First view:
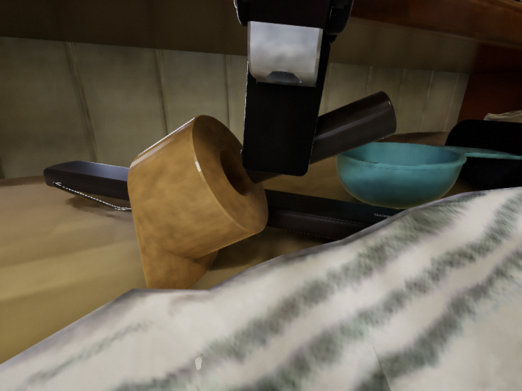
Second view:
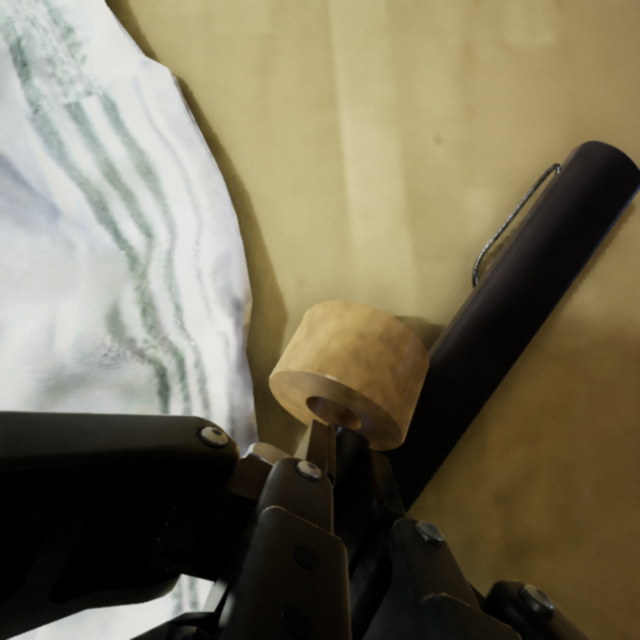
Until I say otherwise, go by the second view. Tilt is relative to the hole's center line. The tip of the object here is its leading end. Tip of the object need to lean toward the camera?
No
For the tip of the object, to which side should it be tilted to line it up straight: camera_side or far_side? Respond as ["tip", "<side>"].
["tip", "far_side"]
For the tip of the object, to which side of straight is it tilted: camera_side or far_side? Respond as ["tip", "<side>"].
["tip", "camera_side"]
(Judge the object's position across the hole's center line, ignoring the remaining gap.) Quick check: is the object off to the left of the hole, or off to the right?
It's off to the right.
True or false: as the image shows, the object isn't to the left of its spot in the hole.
True
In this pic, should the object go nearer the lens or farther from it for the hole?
Nearer
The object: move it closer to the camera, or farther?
Closer
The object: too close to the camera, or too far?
Too far
